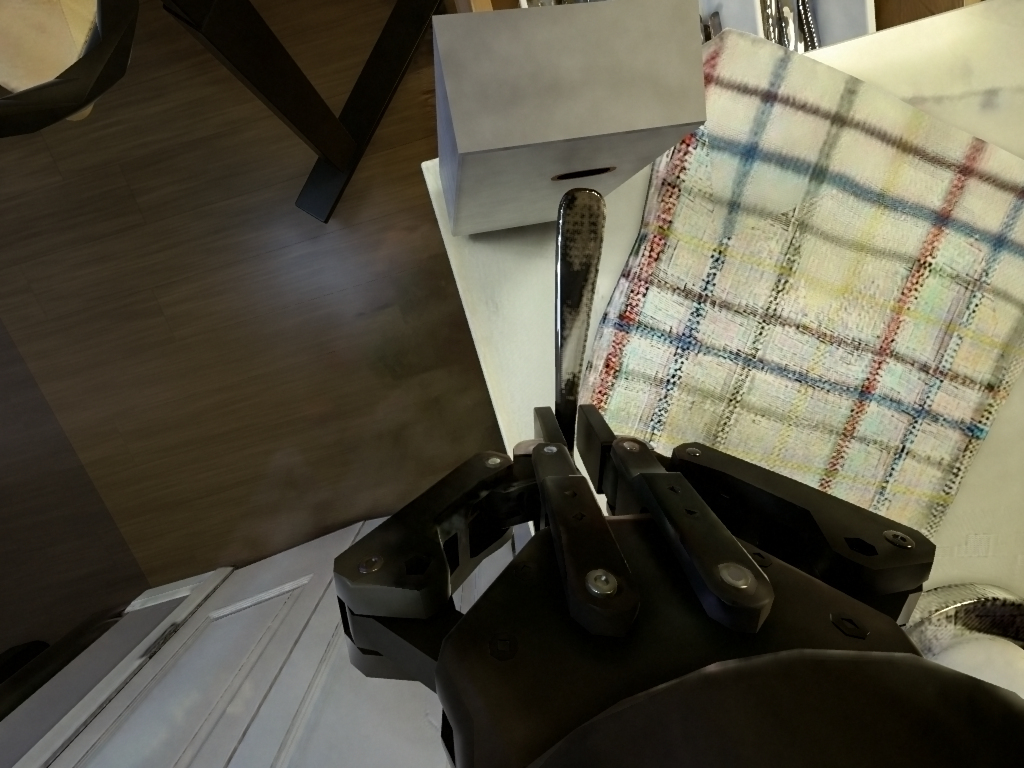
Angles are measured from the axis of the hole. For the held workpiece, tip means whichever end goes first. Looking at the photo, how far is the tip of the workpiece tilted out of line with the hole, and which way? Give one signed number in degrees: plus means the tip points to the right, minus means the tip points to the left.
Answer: 13°
